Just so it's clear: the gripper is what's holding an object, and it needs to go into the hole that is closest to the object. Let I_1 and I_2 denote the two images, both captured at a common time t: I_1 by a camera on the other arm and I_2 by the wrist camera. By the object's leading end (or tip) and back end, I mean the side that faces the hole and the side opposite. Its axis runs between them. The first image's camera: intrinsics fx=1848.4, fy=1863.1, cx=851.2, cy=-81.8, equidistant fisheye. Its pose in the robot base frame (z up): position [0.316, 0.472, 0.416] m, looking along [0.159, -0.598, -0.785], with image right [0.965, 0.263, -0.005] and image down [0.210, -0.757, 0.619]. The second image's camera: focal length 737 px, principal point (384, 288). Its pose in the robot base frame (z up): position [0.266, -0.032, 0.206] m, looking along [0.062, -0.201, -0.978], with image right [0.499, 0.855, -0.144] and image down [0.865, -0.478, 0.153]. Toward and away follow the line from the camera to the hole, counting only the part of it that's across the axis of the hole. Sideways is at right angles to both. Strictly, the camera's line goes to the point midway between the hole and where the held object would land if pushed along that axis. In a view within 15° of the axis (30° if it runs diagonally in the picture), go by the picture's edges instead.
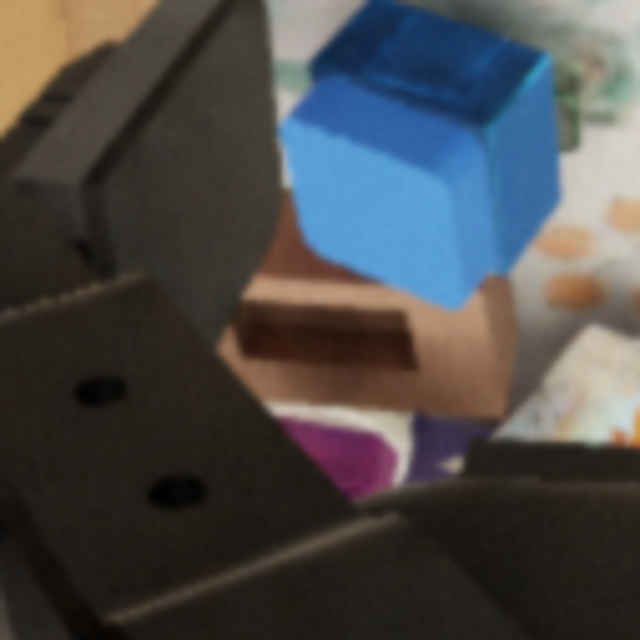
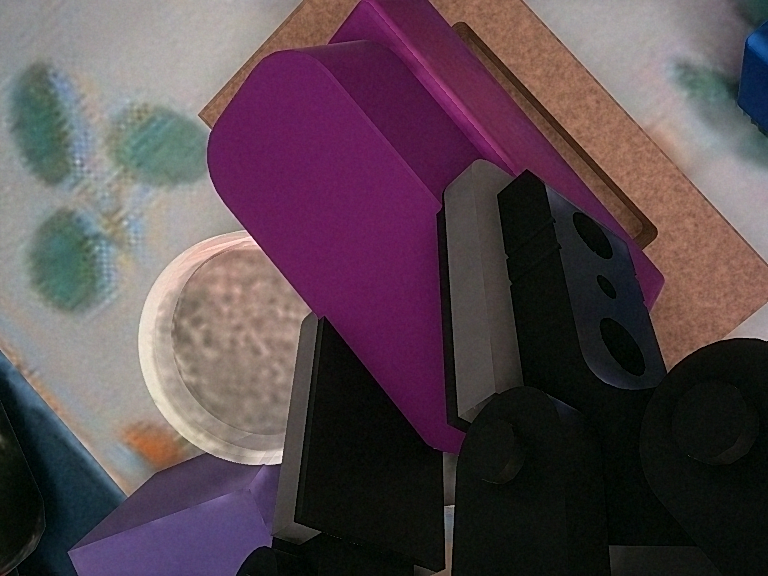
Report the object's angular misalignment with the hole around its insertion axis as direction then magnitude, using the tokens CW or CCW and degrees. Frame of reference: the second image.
CW 2
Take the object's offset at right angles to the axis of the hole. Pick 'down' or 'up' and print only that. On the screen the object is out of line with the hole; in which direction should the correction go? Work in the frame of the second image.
up
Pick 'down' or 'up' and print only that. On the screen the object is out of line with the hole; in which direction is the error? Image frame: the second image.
down
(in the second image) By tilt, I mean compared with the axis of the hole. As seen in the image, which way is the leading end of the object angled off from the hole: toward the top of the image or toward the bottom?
top
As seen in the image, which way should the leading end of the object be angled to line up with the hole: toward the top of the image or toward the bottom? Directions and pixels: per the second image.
bottom
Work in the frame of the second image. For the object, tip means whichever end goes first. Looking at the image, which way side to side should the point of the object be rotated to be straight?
Left
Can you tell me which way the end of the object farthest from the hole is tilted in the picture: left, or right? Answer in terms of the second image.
Left
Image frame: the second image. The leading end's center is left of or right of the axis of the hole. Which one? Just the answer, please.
left
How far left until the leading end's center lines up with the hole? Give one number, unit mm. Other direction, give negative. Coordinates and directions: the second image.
-5.3
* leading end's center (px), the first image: (299, 428)
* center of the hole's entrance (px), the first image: (321, 335)
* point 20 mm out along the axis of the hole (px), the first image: (309, 382)
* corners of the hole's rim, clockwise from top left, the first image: (221, 297), (406, 310), (420, 371), (241, 358)
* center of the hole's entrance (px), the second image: (505, 177)
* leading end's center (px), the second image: (478, 193)
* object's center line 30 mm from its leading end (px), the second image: (399, 243)
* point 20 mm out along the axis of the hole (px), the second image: (507, 178)
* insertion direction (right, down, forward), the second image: [0.14, -0.15, 0.98]
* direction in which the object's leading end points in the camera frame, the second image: [0.48, -0.34, 0.81]
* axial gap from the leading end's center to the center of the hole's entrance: 34.5 mm
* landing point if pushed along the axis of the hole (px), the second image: (481, 189)
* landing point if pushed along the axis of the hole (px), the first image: (319, 345)
